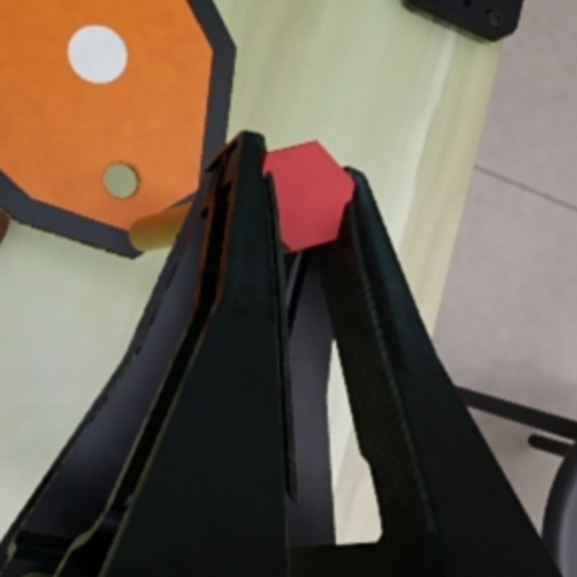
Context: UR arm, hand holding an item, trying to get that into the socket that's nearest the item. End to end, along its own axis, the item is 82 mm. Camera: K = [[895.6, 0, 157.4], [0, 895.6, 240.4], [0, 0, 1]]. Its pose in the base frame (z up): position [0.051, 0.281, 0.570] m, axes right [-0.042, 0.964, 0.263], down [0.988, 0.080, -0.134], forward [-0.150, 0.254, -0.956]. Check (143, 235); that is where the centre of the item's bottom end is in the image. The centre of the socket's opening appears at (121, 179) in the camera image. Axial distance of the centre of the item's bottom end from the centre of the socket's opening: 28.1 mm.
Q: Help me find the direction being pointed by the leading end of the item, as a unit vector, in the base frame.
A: [-0.07, -0.05, -1.00]
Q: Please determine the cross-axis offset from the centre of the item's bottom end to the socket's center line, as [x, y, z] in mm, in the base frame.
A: [-18.9, 0.3, 0.0]
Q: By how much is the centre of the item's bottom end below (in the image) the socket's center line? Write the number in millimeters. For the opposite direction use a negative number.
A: +19
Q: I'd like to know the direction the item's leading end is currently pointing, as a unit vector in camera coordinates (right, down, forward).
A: [-0.30, 0.06, 0.95]
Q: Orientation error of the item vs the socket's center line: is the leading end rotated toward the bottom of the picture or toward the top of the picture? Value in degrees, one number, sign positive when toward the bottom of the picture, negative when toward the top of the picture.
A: -4
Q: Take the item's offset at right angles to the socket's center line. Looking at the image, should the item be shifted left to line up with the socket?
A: No
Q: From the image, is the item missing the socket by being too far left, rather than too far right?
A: Yes
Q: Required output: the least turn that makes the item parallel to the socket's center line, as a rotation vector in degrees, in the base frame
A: [3, -4, 0]
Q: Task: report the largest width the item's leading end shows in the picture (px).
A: 34
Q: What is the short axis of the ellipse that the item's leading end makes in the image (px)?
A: 33
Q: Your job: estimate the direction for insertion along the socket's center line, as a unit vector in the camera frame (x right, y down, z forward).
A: [-0.26, 0.13, 0.96]
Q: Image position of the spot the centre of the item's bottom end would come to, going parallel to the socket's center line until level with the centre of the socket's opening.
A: (116, 250)
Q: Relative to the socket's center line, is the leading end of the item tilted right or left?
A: left
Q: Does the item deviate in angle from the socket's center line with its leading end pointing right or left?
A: left
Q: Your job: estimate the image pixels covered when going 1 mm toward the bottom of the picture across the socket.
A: 3.7
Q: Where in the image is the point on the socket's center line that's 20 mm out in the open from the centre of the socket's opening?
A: (139, 163)
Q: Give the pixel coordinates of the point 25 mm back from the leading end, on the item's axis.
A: (178, 226)
